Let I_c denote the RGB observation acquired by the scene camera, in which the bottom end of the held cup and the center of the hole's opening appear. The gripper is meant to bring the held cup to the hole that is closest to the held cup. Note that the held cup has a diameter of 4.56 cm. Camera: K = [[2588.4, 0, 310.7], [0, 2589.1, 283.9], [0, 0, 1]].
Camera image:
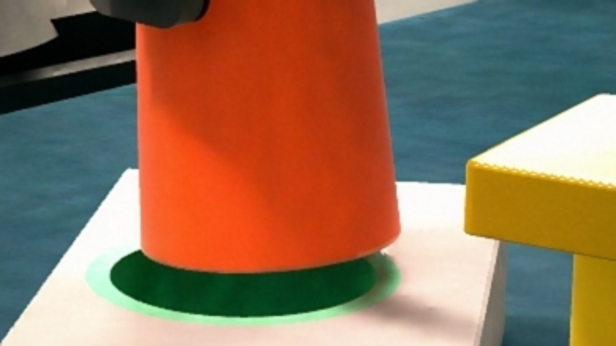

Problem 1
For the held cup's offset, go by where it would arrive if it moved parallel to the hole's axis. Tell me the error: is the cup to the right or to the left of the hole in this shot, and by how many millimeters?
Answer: To the right, 4.7 millimeters
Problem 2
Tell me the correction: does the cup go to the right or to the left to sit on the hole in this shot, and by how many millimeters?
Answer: To the left, 4.7 millimeters
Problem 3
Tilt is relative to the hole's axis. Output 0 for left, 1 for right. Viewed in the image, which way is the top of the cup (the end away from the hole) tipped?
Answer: 0
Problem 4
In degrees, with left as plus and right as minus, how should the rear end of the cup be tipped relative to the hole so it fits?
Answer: -4°
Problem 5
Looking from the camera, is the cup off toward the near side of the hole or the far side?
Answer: Far side
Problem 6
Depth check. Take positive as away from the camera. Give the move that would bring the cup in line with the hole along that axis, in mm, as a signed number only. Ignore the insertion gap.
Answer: -5.9
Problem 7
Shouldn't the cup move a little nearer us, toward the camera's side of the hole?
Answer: Yes
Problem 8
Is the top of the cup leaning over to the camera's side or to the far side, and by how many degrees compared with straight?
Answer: To the far side, 3 degrees.
